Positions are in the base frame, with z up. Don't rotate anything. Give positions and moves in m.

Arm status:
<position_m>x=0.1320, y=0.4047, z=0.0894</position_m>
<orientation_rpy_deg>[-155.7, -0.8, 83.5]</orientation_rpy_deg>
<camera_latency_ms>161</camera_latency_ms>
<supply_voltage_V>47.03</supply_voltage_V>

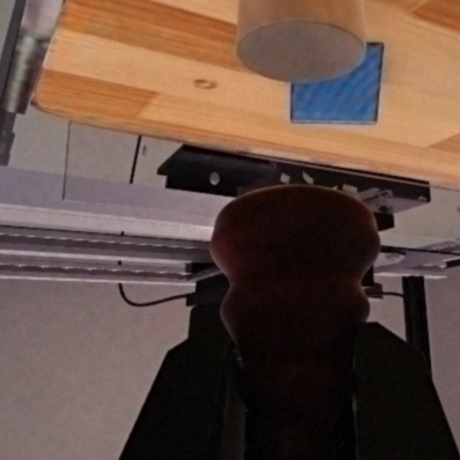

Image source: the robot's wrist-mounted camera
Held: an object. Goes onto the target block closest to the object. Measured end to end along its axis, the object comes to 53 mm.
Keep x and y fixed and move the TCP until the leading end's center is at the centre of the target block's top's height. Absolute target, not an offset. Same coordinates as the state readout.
x=0.1320, y=0.4047, z=0.0572

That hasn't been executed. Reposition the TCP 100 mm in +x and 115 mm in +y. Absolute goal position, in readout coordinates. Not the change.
x=0.2320, y=0.5197, z=0.0894
